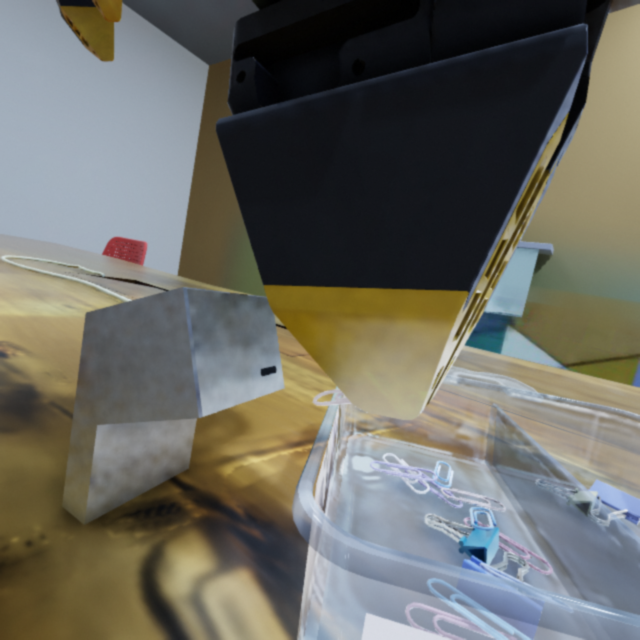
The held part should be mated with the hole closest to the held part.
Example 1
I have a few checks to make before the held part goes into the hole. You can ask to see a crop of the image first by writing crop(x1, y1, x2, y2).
crop(200, 330, 380, 510)
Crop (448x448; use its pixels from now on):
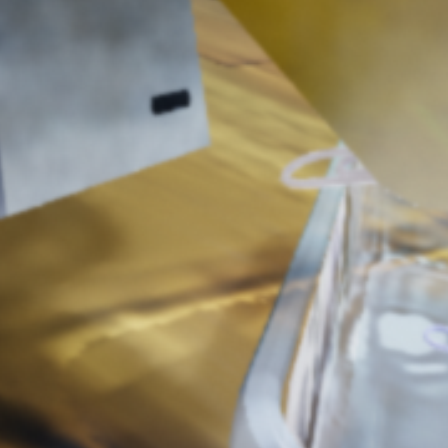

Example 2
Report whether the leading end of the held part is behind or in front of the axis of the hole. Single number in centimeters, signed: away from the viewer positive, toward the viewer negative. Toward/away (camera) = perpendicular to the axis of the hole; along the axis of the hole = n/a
-0.49

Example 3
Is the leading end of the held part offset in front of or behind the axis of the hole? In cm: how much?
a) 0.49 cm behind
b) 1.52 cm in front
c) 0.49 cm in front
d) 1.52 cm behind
c

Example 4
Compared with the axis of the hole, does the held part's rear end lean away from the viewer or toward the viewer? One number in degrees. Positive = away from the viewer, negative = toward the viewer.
-5

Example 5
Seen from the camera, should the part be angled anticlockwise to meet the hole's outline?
No

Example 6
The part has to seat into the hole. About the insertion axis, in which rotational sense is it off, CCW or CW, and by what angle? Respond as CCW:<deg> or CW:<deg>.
CCW:16

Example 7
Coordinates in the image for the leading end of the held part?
x=283, y=171

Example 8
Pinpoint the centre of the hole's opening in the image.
x=171, y=101

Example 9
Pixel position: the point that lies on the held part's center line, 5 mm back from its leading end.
x=322, y=167

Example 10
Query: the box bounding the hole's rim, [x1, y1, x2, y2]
[150, 89, 190, 115]

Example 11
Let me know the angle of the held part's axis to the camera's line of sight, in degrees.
59°

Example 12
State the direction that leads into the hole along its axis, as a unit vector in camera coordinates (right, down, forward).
[-0.90, 0.16, 0.40]

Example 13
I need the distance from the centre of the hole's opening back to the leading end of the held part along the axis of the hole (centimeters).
1.70 cm

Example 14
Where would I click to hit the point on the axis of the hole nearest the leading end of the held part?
x=293, y=86

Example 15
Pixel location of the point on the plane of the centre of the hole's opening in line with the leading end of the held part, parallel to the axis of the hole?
x=154, y=181
